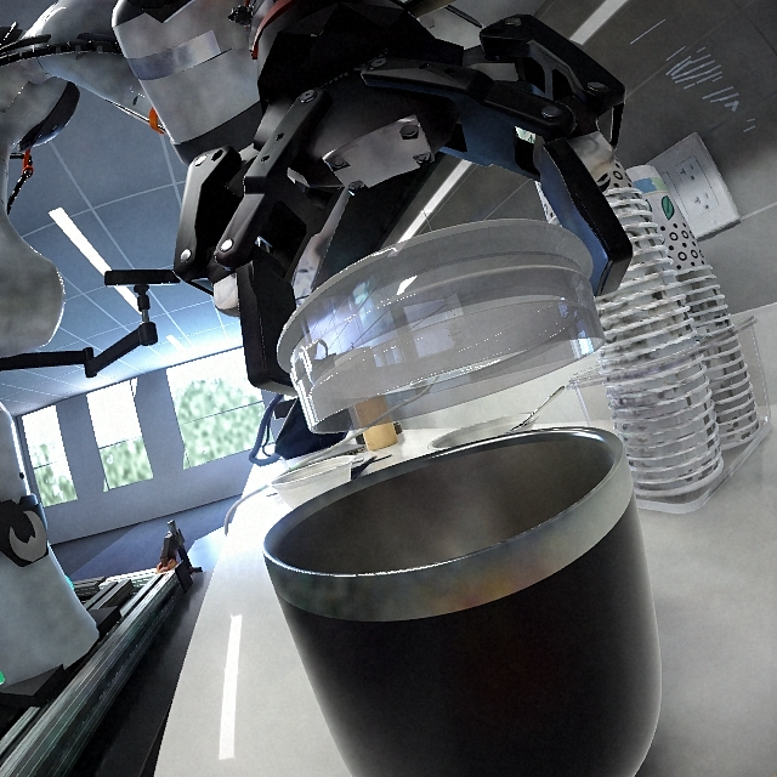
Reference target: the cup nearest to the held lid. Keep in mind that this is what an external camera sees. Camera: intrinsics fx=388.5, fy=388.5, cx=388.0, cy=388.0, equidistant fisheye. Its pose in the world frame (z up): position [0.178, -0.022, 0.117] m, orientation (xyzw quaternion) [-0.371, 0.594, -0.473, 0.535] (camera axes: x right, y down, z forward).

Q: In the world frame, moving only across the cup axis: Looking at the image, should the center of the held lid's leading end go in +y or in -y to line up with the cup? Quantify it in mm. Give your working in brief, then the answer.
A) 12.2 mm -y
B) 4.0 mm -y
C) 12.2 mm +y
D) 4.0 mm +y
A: Move right ≈ -9.9 mm, along [-0.28, -0.96, 0.00]
Move away from the camera ≈ -9.8 mm, along [0.96, -0.28, 0.00]
y: -9.9 × -0.96 + -9.8 × -0.28 = 12.2 mm
Answer: C

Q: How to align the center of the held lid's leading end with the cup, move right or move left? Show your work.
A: Leading end at (458, 393), cup at (438, 483)
Gap along the axis ≈ 16.8 mm
Pushed straight in, it lands at (478, 461)
Its miss has a component of 43.7 px right
Scale that way ≈ 4.4 px/mm
Offset = 43.7 / 4.4 = 9.9 mm
Answer: Left

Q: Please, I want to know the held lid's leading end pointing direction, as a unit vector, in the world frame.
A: [-0.13, 0.04, -0.99]

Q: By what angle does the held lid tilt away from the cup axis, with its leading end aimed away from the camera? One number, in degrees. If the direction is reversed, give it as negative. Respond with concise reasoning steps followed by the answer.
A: If it were straight, the held lid would be seen about 87° from end-on
It's seen about 95° from end-on
Its rear end leans 95 - 87 = 8° away from the camera, so its leading end points toward the camera
Answer: -8

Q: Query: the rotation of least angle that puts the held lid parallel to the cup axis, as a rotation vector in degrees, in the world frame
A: [-2, -8, 0]

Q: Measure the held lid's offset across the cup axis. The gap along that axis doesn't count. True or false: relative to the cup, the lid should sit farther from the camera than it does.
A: False

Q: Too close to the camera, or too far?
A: Too far.

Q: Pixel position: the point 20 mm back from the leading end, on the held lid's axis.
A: (434, 315)

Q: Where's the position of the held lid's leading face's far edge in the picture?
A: (456, 405)

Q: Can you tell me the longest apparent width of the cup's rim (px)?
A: 358 px

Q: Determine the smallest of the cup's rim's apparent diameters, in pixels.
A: 103 px

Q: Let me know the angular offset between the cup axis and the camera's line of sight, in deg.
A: 76°

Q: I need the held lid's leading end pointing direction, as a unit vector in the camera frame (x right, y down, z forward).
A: [0.26, 0.95, -0.16]

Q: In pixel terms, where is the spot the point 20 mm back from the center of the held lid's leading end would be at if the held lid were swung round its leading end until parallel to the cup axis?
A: (434, 313)
